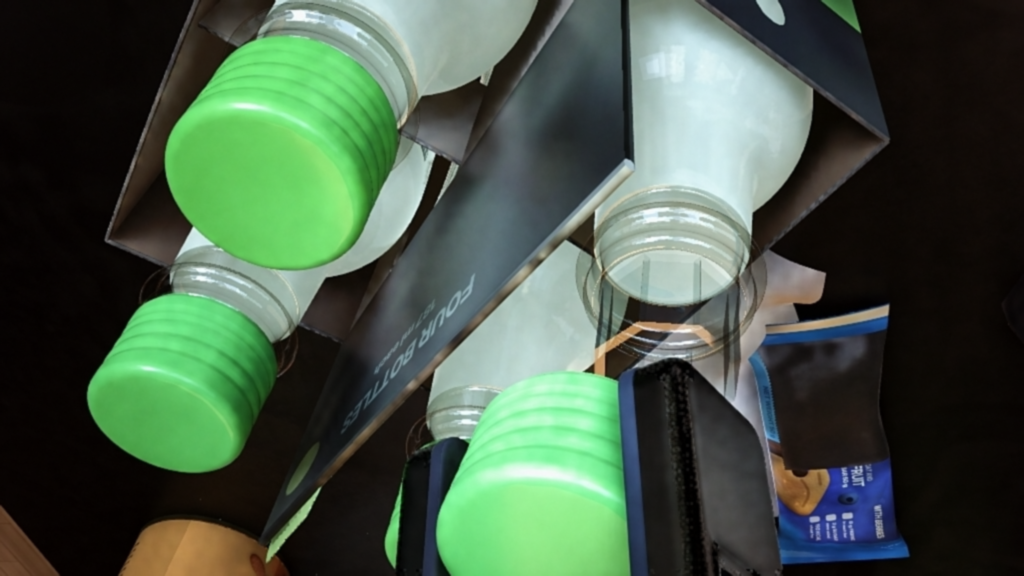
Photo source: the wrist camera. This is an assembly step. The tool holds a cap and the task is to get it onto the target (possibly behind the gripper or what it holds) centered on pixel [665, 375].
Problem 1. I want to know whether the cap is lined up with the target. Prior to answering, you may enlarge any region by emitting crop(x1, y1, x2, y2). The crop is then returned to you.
crop(370, 46, 900, 576)
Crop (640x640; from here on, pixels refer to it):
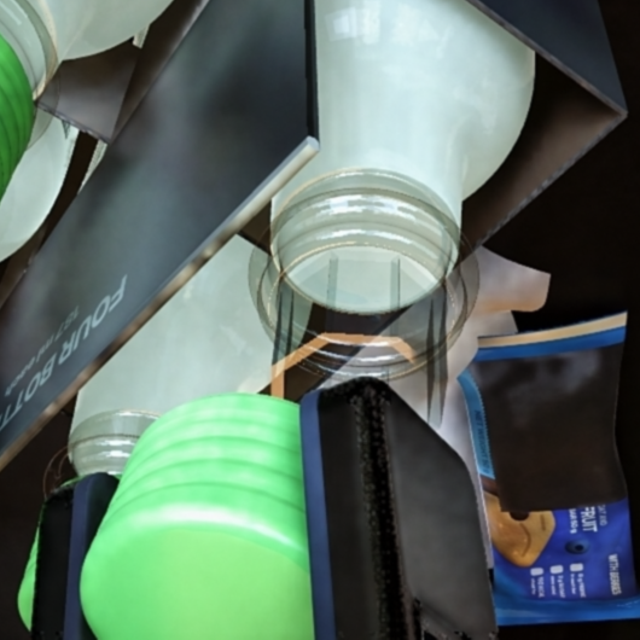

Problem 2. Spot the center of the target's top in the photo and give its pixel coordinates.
(356,397)

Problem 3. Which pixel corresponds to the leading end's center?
(256,495)

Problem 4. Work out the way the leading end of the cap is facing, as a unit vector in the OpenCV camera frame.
[0.25, -0.50, 0.83]

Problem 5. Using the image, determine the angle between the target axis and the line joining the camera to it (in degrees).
45.9 degrees

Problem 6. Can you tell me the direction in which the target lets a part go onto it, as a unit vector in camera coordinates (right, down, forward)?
[0.16, -0.65, 0.74]

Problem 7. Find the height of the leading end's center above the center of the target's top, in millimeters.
19.1 mm

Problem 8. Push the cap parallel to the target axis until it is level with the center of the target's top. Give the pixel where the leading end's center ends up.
(274,359)

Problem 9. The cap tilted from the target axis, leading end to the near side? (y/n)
No

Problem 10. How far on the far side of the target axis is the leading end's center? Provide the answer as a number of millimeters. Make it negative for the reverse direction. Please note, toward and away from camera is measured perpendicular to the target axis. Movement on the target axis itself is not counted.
-4.8

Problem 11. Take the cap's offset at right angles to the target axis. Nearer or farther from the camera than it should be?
nearer

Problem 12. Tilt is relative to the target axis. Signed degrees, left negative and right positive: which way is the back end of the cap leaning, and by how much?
-5.5°

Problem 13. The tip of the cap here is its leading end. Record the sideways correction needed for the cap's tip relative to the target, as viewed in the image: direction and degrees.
Left, 5.5°
